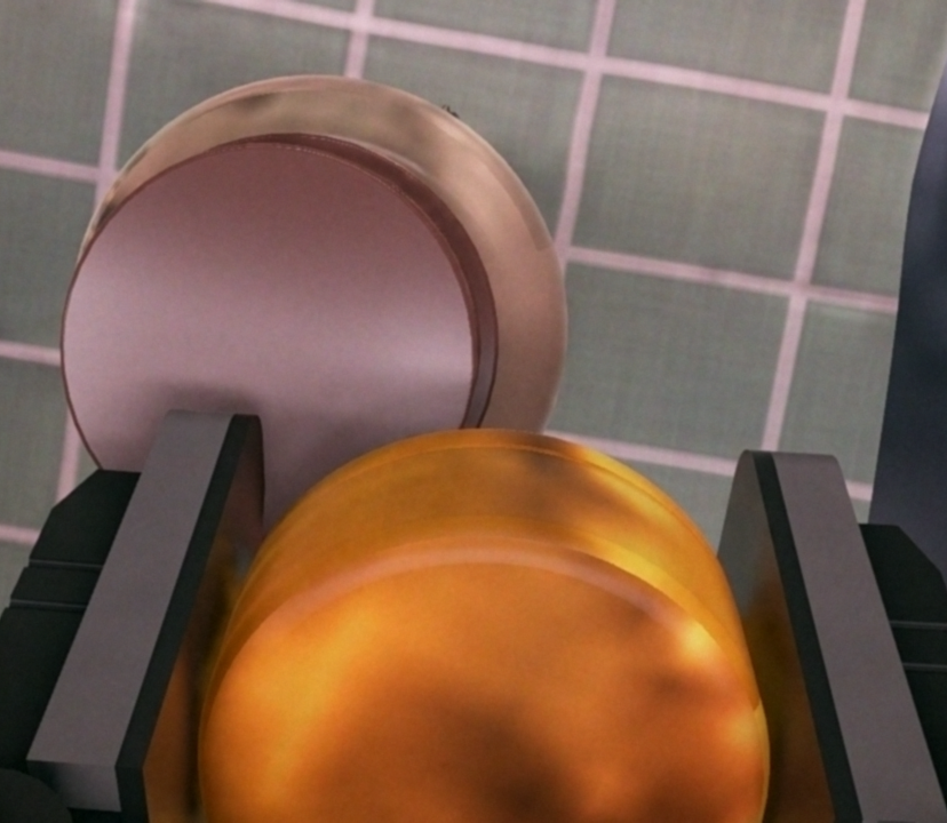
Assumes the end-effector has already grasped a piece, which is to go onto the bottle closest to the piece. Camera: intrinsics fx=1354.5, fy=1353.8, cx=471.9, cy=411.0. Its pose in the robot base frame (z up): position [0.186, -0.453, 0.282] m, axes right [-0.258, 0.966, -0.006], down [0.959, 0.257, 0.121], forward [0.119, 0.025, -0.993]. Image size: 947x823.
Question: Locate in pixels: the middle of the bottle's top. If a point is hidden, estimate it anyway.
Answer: (267, 355)
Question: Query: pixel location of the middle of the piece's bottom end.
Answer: (485, 662)
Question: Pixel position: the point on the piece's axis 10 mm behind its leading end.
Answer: (483, 736)
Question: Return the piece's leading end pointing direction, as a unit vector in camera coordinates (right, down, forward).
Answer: [0.02, -0.36, 0.93]
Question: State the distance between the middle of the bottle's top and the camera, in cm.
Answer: 11.3 cm
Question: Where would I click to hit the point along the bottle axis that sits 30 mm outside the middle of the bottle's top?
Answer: (189, 396)
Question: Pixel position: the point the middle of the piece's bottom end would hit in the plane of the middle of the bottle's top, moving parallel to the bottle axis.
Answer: (485, 633)
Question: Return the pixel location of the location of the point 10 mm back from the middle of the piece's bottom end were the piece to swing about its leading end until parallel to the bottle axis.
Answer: (486, 705)
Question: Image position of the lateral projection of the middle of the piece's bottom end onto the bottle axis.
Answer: (251, 364)
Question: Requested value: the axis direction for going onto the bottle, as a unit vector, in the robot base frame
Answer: [0.00, 0.00, -1.00]
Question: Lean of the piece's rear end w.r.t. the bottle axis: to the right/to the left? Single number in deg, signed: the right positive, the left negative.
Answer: -1
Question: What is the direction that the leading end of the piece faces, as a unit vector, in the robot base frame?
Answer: [-0.24, -0.04, -0.97]
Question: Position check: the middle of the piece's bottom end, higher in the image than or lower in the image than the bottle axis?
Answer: lower
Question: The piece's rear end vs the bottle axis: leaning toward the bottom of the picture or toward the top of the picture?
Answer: down
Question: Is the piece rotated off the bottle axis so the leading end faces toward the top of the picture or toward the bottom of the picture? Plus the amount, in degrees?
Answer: 14° up
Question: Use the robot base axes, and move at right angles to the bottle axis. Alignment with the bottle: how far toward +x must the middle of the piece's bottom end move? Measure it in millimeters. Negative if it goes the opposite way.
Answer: -18.0
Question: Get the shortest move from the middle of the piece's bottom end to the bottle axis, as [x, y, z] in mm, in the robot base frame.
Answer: [-18.0, -23.3, 0.0]
